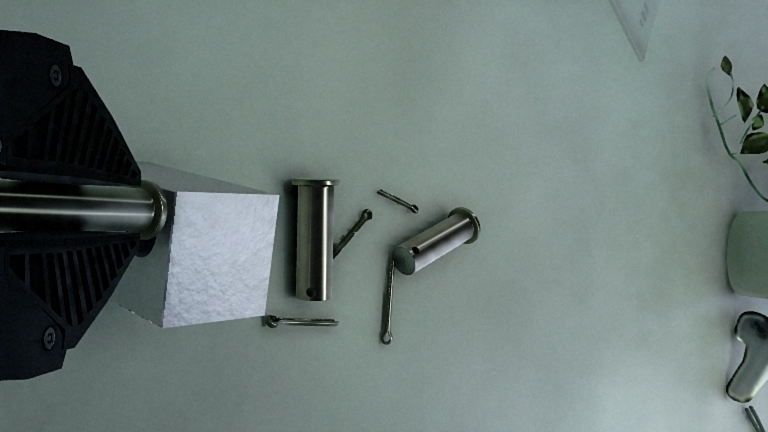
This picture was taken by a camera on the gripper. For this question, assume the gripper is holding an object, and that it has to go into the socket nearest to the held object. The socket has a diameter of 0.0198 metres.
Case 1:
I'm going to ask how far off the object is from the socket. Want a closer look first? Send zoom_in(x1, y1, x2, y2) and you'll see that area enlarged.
zoom_in(0, 70, 280, 350)
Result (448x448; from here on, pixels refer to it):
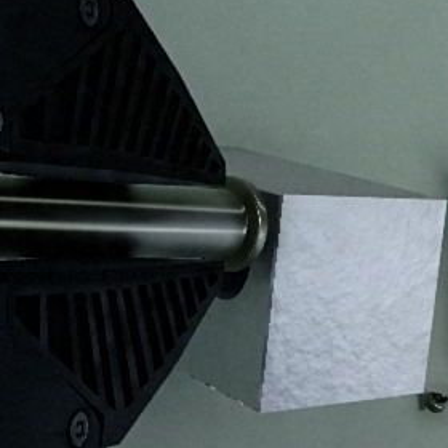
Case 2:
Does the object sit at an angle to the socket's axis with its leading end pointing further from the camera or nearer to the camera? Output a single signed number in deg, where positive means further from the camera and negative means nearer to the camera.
11
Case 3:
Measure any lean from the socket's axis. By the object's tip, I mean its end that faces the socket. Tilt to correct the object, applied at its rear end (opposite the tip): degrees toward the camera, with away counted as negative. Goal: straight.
-11°
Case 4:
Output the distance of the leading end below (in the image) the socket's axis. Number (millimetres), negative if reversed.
-5.9
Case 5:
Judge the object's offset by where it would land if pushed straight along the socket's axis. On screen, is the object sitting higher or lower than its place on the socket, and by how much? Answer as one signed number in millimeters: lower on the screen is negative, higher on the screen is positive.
+5.9 mm
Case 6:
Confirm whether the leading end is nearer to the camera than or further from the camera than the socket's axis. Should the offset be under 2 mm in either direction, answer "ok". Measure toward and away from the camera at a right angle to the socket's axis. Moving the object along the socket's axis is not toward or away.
nearer
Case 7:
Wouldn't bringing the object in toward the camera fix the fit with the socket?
No
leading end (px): (235, 223)
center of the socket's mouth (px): (225, 252)
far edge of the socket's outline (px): (201, 252)
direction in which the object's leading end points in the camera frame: [0.51, 0.01, 0.86]
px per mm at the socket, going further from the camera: 2.5
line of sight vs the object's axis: 49°
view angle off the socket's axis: 60°
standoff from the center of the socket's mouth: 4.8 mm
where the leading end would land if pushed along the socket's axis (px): (257, 224)
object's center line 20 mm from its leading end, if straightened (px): (137, 222)
